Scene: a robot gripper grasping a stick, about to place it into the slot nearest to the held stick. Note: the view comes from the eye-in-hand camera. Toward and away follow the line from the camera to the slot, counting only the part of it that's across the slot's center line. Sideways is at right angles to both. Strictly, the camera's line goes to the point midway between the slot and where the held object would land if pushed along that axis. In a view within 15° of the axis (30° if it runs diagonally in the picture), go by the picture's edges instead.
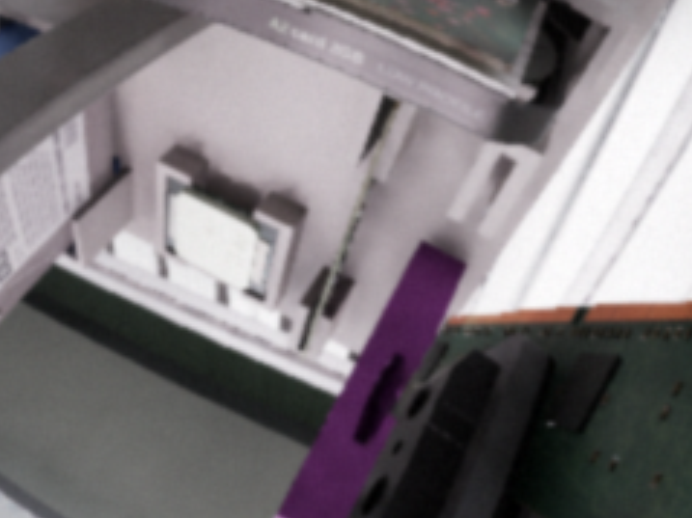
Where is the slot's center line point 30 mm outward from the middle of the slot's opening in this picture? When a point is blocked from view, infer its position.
[414, 346]
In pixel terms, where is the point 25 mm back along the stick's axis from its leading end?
[448, 372]
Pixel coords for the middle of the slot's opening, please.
[382, 397]
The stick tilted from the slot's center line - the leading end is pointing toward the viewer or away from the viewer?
Away
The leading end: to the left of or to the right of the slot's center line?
Right
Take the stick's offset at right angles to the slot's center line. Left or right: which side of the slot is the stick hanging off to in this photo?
right
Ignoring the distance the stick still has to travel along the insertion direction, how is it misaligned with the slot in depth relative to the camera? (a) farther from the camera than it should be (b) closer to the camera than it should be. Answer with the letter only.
b
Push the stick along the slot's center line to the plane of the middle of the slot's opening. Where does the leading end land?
[391, 409]
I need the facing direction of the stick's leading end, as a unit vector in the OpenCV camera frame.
[-0.22, -0.01, 0.98]
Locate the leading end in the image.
[421, 366]
